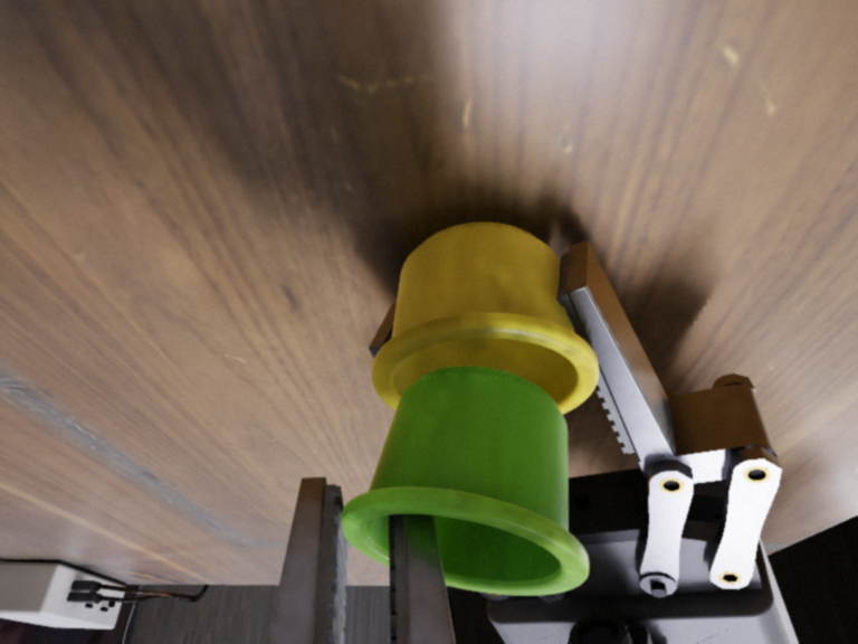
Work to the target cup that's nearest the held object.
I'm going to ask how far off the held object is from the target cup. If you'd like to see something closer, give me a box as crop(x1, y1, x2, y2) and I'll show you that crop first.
crop(340, 304, 680, 644)
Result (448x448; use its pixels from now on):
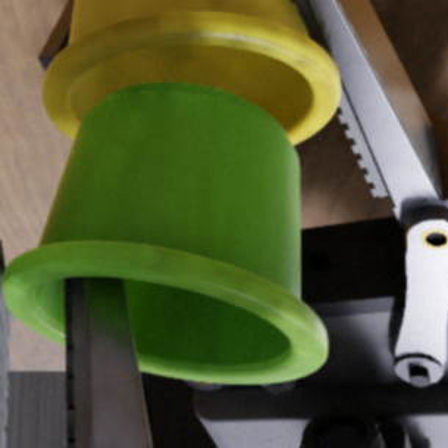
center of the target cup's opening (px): (188, 109)
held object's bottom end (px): (188, 139)
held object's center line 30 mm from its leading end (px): (161, 304)
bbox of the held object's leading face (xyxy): [91, 80, 290, 188]
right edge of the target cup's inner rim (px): (313, 104)
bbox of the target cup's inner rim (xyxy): [69, 46, 313, 157]
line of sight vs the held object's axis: 60°
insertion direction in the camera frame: [0.01, -0.84, 0.55]
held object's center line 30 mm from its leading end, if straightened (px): (196, 313)
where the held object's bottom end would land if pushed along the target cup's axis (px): (187, 109)
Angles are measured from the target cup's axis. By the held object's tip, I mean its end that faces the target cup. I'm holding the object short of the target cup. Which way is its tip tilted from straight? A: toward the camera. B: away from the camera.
B
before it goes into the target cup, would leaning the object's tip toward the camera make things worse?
no
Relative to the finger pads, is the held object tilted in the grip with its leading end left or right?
right
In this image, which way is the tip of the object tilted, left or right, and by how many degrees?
Right, 10 degrees
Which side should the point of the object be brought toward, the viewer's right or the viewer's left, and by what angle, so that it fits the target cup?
The viewer's left, 10°
